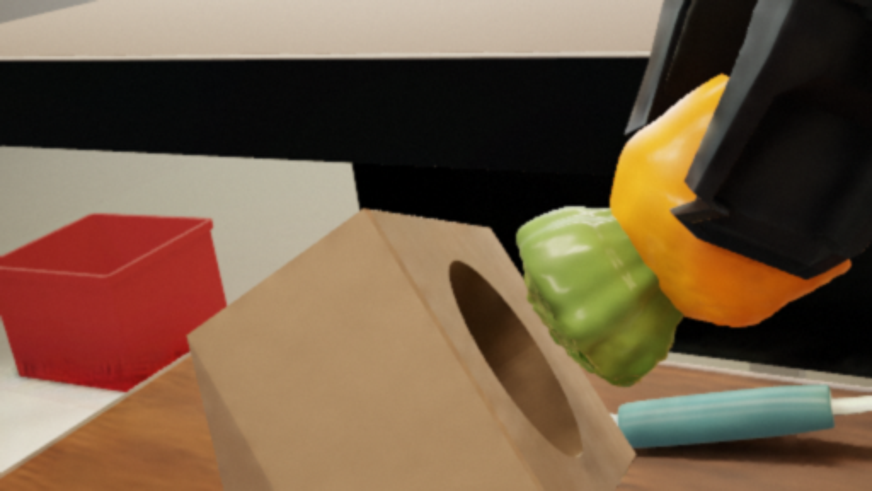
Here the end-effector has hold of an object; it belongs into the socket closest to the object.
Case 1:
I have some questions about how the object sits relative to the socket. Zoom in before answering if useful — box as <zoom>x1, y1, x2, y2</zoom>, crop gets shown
<zoom>370, 51, 810, 491</zoom>
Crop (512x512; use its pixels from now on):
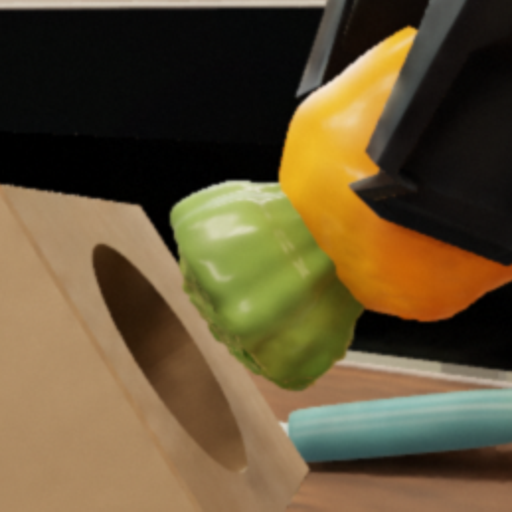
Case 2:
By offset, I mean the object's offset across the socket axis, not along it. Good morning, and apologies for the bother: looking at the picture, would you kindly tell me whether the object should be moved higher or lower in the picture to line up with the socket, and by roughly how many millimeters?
Lower, by 2.3 mm
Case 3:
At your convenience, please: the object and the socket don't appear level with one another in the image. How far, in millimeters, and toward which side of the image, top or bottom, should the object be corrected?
Toward the bottom, 2.3 mm
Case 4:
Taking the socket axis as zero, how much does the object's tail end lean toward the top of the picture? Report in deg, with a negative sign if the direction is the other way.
-1.7
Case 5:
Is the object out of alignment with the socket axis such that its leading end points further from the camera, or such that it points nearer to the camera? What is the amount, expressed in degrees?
Nearer, 1.5°
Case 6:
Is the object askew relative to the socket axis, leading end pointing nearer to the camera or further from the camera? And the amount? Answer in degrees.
Nearer, 1.5°
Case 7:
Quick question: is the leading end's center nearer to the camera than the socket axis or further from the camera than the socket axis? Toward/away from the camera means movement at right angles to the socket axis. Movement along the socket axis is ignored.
Further
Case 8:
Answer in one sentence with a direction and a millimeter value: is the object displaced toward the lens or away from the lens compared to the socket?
It is displaced 4.1 mm away from the lens.
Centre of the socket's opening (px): [171, 355]
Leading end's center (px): [203, 316]
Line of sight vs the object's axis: 80.8°
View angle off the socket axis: 77.0°
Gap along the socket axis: 6.2 mm
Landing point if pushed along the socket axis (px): [168, 338]
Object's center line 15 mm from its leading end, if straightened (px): [289, 259]
